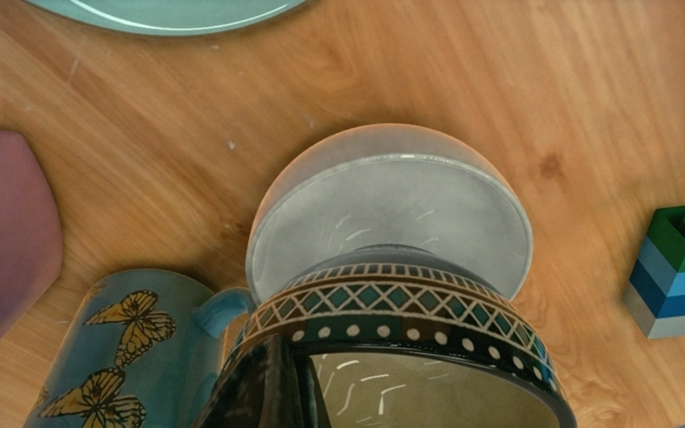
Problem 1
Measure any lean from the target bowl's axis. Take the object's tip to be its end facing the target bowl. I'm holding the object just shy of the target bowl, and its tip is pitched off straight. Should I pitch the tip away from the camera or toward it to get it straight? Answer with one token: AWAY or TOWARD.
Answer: AWAY
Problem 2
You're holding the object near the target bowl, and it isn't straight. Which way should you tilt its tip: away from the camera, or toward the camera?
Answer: away
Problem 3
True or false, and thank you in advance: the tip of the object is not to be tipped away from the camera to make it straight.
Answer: False
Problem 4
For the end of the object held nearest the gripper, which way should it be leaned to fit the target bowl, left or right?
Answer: right
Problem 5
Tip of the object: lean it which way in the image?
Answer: Left
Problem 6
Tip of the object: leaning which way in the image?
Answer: Right
